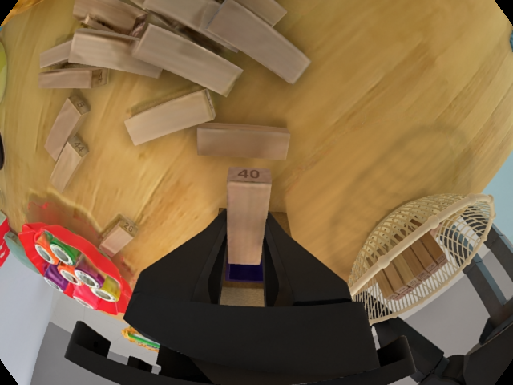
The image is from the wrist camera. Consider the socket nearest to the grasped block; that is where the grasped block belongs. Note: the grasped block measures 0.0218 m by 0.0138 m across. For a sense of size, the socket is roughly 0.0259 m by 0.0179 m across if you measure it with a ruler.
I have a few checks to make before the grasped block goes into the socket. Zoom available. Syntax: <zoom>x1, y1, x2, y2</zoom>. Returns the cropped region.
<zoom>170, 130, 330, 290</zoom>
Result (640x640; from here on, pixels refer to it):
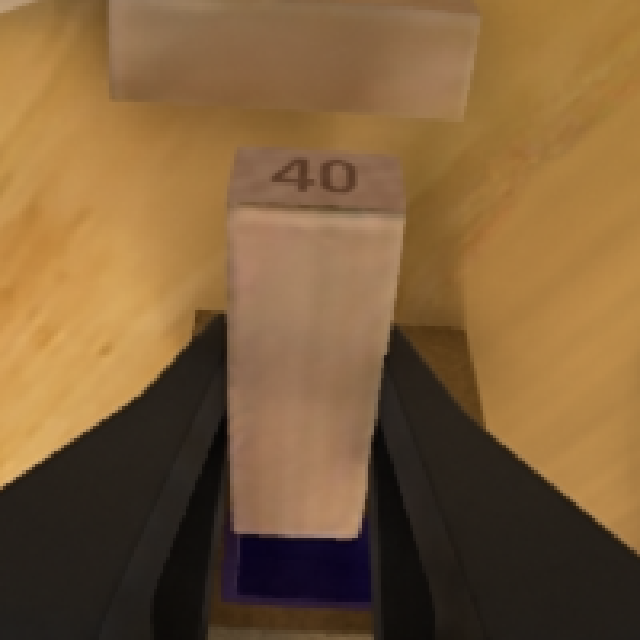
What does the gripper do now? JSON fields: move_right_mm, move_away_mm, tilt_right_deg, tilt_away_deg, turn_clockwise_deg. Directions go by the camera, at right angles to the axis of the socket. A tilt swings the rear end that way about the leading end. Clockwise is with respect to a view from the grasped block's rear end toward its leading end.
{"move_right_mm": 3.6, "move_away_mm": -6.0, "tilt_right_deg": 2, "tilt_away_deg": 2, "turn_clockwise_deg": 0}
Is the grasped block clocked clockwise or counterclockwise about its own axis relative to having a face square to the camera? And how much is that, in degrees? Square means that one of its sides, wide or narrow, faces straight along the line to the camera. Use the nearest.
1 degree counterclockwise
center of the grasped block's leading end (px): (296, 506)
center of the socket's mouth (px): (310, 557)
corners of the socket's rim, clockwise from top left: (239, 513), (381, 521), (386, 602), (233, 595)
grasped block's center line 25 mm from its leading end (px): (302, 408)
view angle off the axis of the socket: 35 degrees
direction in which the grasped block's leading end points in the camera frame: [-0.08, 0.81, 0.58]
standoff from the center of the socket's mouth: 7 mm
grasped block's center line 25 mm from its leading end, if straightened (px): (307, 405)
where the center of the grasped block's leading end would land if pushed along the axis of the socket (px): (294, 528)
